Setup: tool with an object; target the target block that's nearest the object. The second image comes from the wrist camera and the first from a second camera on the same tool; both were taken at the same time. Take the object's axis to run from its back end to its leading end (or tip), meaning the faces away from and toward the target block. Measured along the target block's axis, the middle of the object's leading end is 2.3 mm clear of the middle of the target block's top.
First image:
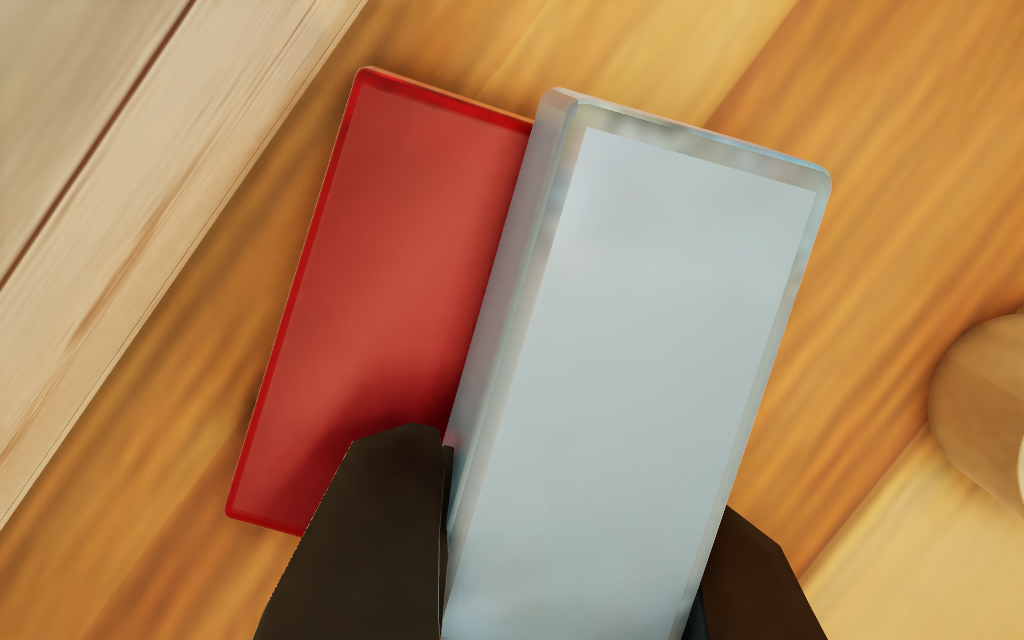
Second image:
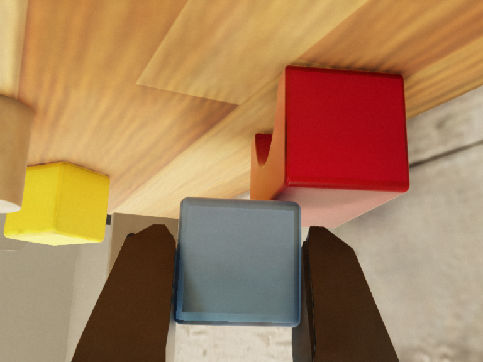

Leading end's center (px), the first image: x=583, y=349
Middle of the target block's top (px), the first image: x=399, y=336
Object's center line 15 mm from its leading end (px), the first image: x=602, y=381
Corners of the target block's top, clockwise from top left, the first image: x=354, y=67, x=588, y=146, x=439, y=581, x=217, y=519
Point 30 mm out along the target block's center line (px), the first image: x=395, y=404
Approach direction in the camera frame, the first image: [-0.08, -0.21, 0.97]
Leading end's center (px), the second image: x=234, y=220
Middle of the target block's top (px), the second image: x=315, y=212
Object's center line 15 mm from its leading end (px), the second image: x=232, y=273
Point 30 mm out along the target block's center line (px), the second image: x=316, y=323
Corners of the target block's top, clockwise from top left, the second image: x=284, y=183, x=413, y=190, x=335, y=230, x=248, y=226
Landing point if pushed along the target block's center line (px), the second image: x=234, y=212
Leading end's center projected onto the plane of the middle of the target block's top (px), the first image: x=580, y=344

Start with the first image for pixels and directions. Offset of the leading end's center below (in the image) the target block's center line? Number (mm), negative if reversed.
1.4

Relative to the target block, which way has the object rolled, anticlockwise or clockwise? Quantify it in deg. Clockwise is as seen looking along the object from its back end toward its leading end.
3° anticlockwise

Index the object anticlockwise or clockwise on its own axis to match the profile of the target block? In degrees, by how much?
3° clockwise

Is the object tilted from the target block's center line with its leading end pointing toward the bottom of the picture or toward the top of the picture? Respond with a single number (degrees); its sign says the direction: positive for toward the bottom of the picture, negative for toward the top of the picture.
0

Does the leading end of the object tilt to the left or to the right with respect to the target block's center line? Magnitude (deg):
0°

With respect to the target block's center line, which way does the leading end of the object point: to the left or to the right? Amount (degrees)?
0°
